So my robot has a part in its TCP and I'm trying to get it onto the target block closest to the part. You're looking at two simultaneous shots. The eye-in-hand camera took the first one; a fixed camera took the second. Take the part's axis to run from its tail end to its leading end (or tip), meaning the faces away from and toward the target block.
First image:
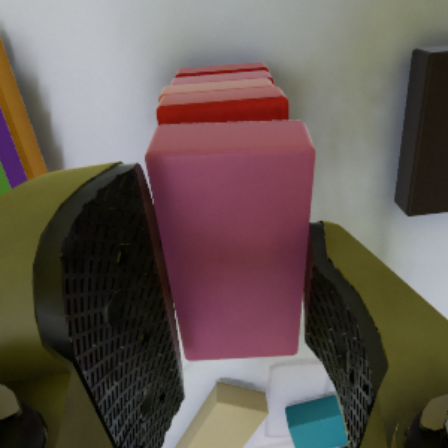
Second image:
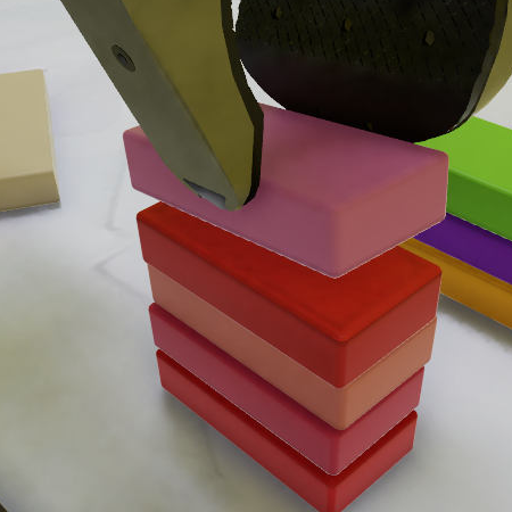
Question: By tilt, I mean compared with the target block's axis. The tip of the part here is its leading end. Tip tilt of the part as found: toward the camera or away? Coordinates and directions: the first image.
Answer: As found, the tip is tilted 7° toward the camera.

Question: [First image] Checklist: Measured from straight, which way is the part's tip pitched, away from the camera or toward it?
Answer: The tip is pitched 7° toward the camera.

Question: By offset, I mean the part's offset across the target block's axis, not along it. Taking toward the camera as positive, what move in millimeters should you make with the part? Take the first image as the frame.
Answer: 0.6 mm

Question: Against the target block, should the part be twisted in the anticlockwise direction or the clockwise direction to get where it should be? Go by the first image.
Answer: anticlockwise

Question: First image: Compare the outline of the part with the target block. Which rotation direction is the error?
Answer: Clockwise

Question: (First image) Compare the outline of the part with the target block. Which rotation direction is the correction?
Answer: Counterclockwise

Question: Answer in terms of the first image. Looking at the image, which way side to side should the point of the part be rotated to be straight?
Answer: Left

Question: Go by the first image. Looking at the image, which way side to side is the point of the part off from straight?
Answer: Right
